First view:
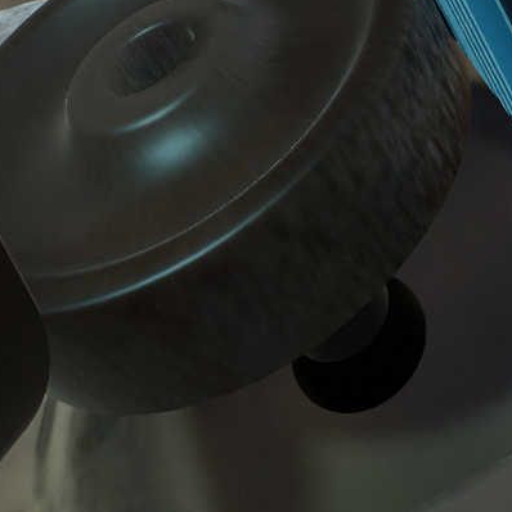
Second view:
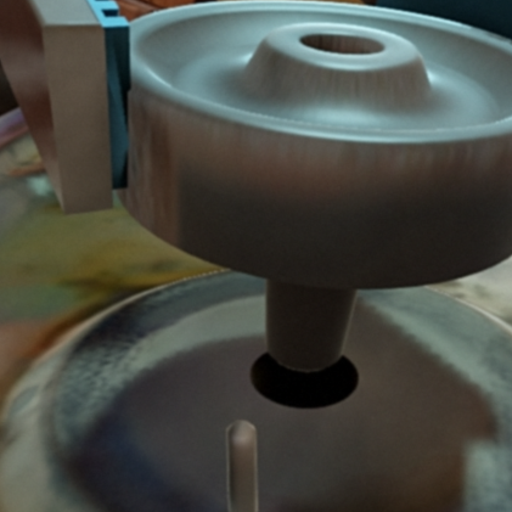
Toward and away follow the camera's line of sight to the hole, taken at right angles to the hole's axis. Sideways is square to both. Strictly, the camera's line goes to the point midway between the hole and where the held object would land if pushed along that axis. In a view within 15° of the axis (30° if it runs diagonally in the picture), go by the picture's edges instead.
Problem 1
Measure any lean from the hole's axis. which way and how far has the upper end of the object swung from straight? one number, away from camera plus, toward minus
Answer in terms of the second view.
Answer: -5°
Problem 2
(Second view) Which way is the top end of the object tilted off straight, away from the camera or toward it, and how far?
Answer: Toward the camera, 5 degrees
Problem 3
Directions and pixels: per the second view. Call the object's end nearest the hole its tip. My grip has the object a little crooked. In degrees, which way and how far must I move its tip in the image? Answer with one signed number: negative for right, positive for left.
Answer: -4°
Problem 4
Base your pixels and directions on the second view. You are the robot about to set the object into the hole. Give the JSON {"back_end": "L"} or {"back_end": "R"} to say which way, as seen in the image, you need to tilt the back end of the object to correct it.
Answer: {"back_end": "L"}
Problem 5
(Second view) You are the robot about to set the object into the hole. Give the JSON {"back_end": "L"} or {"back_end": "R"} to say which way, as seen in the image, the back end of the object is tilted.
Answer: {"back_end": "R"}
